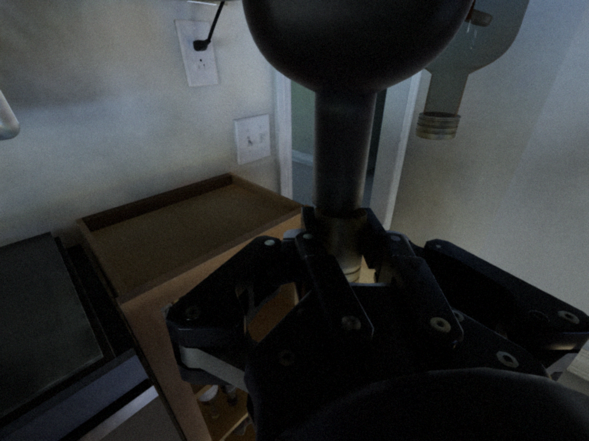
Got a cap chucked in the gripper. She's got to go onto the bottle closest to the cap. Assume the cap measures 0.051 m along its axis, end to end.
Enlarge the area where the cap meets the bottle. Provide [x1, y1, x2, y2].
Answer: [280, 160, 380, 260]
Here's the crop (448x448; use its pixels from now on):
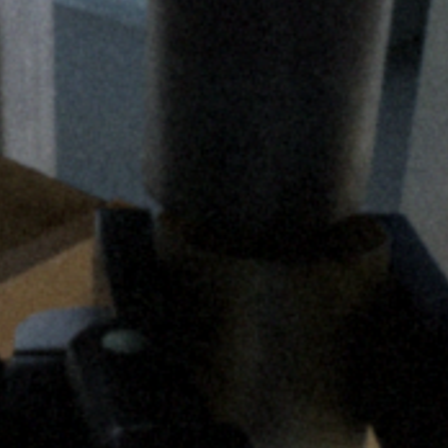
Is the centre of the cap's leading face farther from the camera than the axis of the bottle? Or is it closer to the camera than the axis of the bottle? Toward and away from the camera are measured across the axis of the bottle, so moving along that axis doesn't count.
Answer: Closer
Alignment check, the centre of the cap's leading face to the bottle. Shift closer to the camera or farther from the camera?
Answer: Farther
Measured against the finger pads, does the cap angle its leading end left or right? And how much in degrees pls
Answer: Right, 0.2 deg
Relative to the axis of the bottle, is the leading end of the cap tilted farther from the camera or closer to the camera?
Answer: Farther
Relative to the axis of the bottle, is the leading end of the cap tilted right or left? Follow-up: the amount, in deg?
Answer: Right, 0.6 deg
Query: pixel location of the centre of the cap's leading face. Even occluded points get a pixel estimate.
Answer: [271, 224]
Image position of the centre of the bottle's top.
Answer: [253, 180]
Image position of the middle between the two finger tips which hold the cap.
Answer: [243, 273]
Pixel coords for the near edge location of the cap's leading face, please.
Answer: [269, 260]
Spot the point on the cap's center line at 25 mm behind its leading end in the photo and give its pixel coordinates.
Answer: [253, 399]
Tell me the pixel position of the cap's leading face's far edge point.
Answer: [272, 193]
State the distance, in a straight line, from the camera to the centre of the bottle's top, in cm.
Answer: 15.8 cm
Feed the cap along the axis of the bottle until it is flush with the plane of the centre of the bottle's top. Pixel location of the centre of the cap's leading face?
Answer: [274, 191]
